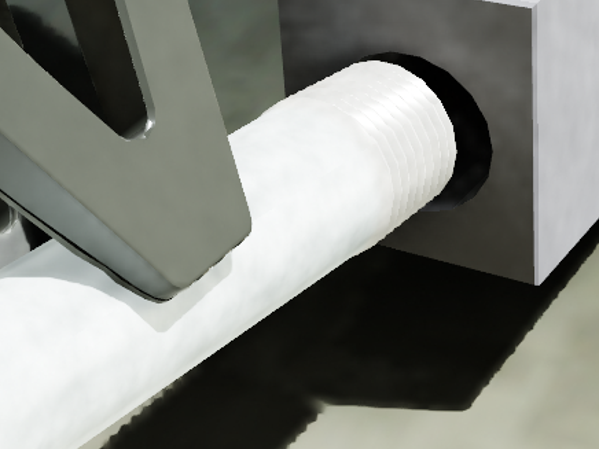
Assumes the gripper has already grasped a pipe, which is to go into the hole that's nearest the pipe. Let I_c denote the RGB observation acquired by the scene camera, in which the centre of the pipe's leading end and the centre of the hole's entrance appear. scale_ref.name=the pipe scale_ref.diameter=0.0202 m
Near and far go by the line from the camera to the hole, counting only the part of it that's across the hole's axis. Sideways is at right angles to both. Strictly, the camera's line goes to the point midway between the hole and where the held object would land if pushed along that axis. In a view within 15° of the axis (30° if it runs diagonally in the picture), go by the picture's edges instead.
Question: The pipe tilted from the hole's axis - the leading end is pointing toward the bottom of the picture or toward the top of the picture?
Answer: down
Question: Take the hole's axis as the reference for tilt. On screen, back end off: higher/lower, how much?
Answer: Higher, 6°
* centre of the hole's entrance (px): (409,133)
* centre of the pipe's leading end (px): (387,134)
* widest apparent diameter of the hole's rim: 179 px
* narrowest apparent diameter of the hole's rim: 138 px
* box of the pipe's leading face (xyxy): [321, 61, 456, 205]
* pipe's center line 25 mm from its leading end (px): (265,212)
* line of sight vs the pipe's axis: 40°
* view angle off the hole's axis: 40°
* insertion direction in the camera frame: [0.63, -0.45, 0.63]
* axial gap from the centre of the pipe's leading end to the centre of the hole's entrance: 2.8 mm
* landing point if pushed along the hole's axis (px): (398,123)
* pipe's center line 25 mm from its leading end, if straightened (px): (279,232)
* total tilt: 6°
